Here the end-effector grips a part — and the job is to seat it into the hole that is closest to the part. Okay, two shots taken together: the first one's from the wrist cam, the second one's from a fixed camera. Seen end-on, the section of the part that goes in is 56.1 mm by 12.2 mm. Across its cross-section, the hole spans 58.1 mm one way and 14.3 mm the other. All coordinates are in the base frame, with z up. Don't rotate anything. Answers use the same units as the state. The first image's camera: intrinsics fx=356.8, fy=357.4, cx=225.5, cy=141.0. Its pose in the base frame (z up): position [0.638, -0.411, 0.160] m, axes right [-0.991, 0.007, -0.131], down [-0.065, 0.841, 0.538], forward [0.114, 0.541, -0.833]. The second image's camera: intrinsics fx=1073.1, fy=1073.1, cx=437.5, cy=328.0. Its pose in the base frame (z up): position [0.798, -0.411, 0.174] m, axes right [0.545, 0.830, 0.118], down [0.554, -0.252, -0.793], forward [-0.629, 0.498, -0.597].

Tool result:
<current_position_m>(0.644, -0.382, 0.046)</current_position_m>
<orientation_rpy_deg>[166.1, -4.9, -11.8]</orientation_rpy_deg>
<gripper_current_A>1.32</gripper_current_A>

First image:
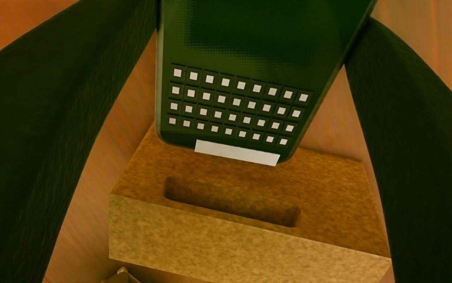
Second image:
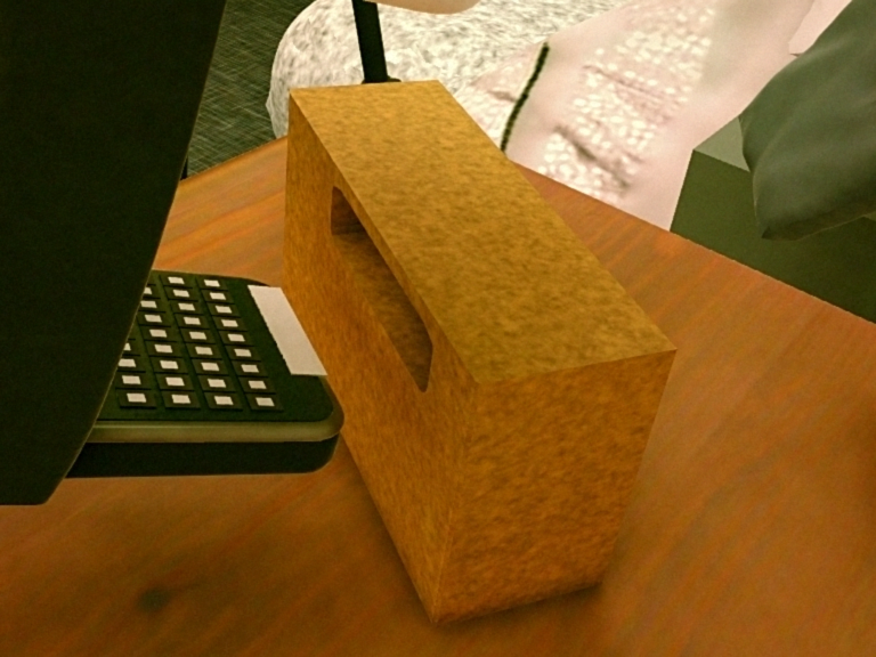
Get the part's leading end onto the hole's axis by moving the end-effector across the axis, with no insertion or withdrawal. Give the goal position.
(0.636, -0.381, 0.059)
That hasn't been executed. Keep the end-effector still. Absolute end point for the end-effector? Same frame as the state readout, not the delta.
(0.644, -0.382, 0.046)
